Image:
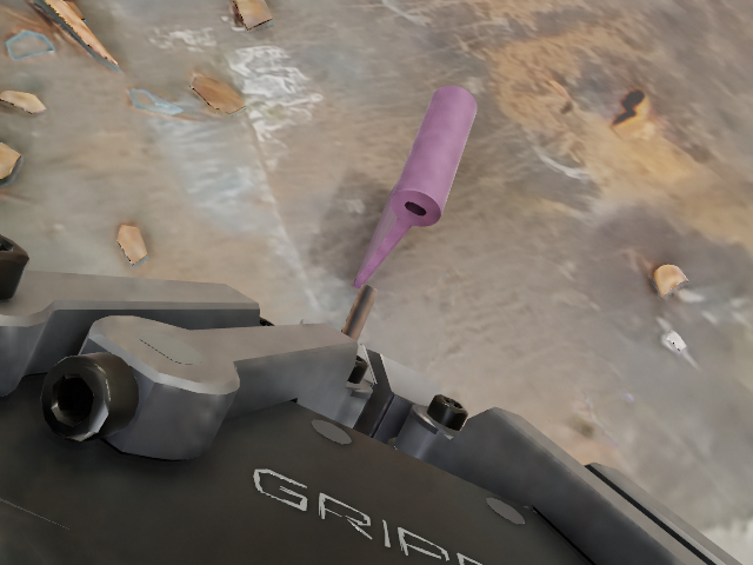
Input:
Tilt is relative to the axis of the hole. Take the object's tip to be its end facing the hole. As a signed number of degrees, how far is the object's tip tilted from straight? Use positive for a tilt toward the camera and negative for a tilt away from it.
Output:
+12°
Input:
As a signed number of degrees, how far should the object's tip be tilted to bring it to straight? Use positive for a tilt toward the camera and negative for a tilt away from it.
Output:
-12°
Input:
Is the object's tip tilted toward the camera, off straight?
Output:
Yes.
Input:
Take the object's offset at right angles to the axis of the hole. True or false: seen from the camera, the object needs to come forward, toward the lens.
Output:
False
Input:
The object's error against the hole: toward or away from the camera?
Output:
Toward
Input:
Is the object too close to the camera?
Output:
Yes.
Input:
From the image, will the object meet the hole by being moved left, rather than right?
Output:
No
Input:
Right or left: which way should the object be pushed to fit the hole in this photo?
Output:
It should be pushed to the right.
